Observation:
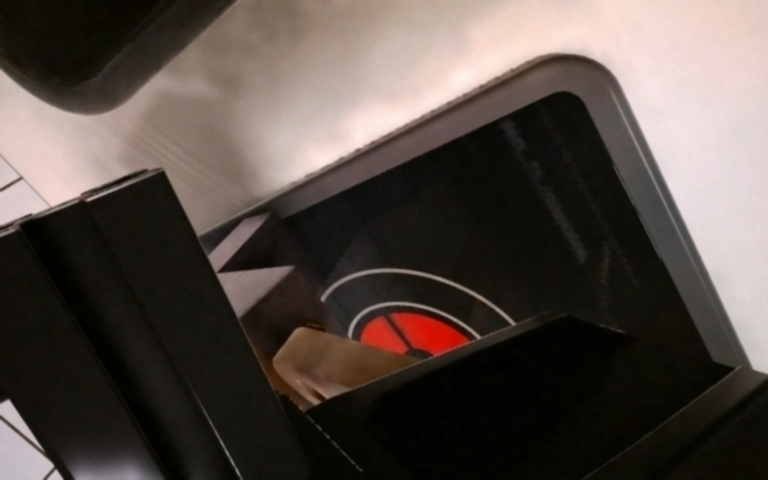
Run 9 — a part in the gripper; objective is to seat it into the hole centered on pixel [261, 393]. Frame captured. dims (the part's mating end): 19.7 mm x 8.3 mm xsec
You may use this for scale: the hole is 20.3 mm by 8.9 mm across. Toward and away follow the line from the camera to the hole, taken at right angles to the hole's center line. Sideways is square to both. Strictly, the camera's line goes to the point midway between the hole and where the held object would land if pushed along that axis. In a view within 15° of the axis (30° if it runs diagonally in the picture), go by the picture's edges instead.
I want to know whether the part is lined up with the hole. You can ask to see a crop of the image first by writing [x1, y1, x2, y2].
[180, 240, 420, 480]
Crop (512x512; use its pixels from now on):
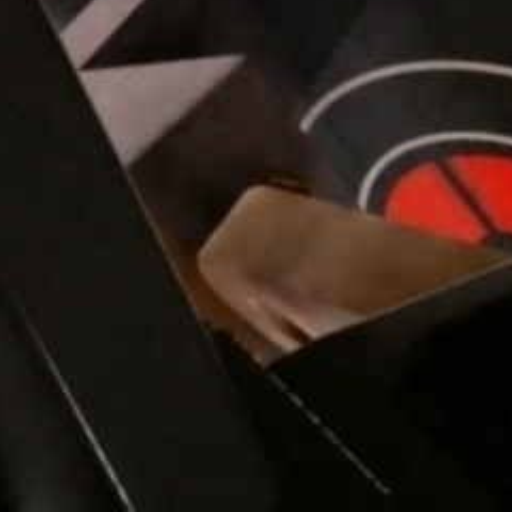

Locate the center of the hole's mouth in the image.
(173, 328)

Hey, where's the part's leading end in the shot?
(252, 268)

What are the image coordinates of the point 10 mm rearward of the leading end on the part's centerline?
(311, 288)

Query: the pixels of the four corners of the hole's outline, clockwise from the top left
(72, 286), (143, 219), (265, 365), (203, 435)

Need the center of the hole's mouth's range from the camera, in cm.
12.1 cm

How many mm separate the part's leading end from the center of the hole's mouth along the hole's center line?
6 mm

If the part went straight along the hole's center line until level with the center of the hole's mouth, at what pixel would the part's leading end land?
(223, 262)

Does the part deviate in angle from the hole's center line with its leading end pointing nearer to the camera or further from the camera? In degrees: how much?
6° nearer

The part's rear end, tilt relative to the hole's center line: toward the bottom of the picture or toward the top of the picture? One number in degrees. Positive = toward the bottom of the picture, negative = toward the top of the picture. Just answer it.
3

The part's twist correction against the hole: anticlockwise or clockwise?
The twist correction is clockwise.

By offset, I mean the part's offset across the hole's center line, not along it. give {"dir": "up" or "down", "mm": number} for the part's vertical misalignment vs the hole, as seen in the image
{"dir": "up", "mm": 7}

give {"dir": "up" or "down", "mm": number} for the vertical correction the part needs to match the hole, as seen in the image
{"dir": "down", "mm": 7}

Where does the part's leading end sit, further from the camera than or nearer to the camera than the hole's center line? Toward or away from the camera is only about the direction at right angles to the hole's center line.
further

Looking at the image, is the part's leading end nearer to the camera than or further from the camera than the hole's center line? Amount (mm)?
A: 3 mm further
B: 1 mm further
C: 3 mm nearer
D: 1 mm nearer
A
